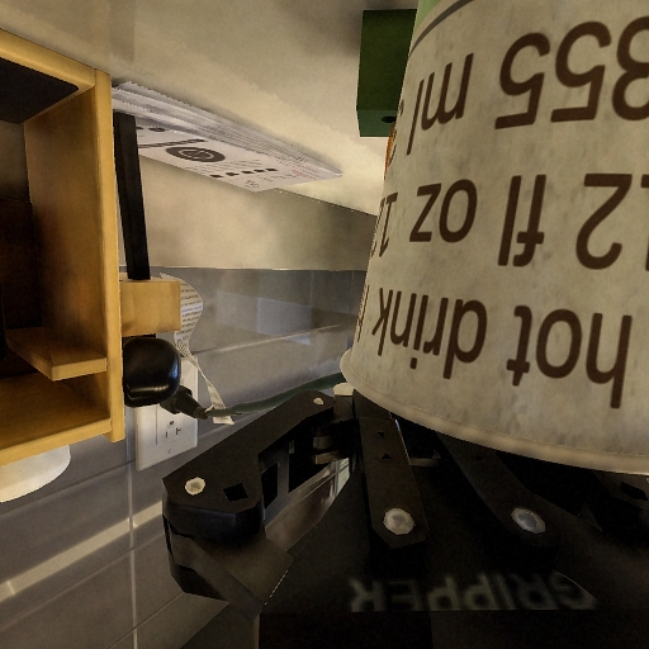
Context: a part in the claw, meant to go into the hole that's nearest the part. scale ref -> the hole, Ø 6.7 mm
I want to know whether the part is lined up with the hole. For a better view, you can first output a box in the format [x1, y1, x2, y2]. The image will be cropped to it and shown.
[370, 60, 500, 190]
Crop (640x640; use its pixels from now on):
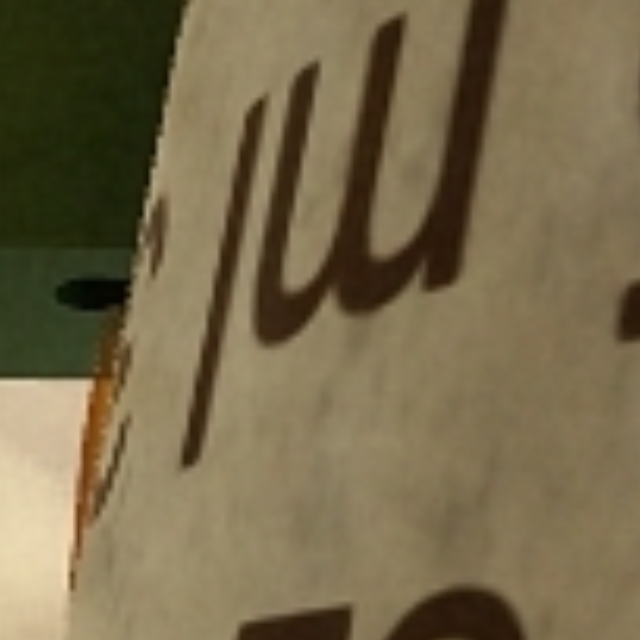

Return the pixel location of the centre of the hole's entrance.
(97, 294)

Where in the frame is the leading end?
(130, 307)

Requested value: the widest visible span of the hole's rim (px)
89 px

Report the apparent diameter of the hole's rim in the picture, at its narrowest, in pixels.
34 px

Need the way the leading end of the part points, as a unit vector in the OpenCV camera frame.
[0.04, -0.96, -0.29]

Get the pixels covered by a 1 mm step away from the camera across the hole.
5.1

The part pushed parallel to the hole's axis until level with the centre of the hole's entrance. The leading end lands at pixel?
(132, 284)

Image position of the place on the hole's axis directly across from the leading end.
(95, 316)

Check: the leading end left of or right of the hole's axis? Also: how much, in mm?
Right, 2.5 mm

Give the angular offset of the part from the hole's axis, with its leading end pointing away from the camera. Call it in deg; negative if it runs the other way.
-6

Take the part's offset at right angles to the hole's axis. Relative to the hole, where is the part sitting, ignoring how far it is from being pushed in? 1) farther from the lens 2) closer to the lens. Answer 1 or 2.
2

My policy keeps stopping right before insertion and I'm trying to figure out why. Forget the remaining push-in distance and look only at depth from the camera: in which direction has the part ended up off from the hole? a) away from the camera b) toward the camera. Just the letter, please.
b

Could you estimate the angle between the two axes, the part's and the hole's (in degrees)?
6 deg

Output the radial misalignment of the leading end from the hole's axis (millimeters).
3.1 mm
